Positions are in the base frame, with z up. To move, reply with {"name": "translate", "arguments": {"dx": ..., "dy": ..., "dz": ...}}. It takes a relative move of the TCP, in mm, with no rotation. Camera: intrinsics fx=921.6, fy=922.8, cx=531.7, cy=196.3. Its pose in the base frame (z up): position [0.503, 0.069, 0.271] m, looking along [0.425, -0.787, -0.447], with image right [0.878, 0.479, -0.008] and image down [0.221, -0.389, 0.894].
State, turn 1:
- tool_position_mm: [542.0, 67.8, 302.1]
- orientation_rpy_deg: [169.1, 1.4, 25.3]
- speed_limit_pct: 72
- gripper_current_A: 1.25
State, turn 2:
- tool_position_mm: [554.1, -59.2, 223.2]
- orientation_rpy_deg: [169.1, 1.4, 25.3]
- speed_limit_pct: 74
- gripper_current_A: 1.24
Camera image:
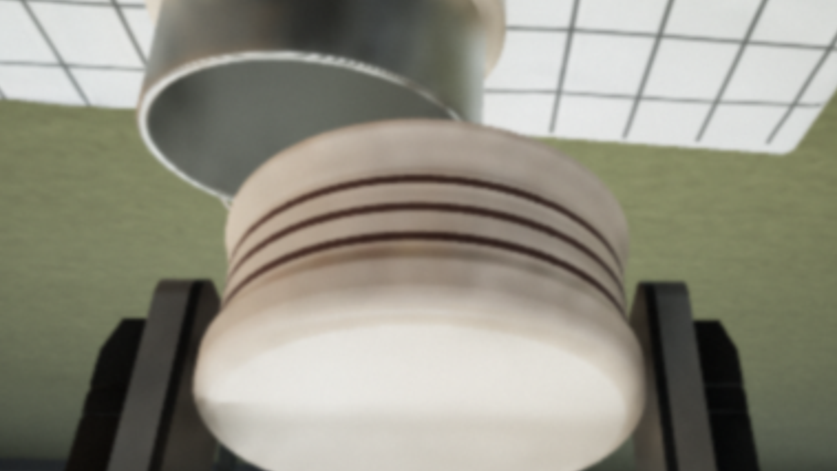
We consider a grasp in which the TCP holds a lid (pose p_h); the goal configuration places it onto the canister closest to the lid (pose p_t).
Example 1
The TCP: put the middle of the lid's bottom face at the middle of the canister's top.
{"name": "translate", "arguments": {"dx": -19.6, "dy": -7.2, "dz": -16.8}}

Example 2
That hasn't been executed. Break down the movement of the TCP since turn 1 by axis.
[12.1, -127.0, -78.9]

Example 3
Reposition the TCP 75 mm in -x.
{"name": "translate", "arguments": {"dx": -75.0, "dy": 0.0, "dz": 0.0}}
